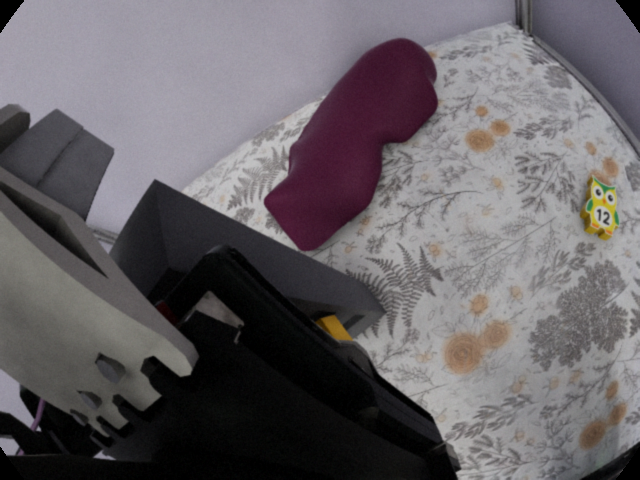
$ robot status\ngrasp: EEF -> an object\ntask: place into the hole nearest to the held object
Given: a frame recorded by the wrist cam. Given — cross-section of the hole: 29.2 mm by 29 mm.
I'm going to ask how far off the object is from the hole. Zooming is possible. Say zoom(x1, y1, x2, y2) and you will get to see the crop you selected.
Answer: zoom(240, 260, 350, 370)
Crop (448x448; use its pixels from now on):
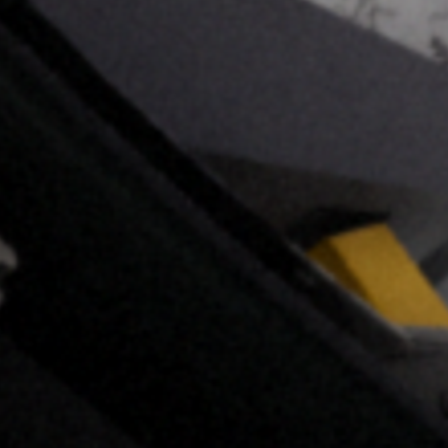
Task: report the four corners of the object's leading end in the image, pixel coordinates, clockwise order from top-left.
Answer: (201, 330), (327, 235), (383, 220), (271, 305)
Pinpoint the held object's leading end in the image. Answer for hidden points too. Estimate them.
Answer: (296, 274)
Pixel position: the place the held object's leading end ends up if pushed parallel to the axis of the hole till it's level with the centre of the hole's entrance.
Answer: (284, 254)
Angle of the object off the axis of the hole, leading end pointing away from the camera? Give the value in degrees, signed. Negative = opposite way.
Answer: -8
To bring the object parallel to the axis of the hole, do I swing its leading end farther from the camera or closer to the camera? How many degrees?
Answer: 8° farther
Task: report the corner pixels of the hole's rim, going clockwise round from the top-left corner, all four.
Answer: (176, 314), (314, 205), (394, 214), (270, 310)
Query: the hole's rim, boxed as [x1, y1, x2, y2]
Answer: [176, 205, 394, 314]
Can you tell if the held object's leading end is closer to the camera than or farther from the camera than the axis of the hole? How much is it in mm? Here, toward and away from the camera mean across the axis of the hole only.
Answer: Can't tell exactly from this view: somewhere between 12 mm closer and 2 mm closer. A closer look or another angle would help.
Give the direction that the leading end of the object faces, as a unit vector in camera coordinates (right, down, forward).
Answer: [-0.57, -0.73, 0.37]
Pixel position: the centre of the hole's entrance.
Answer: (290, 263)
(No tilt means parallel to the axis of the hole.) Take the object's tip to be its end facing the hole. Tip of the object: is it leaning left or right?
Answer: Left.
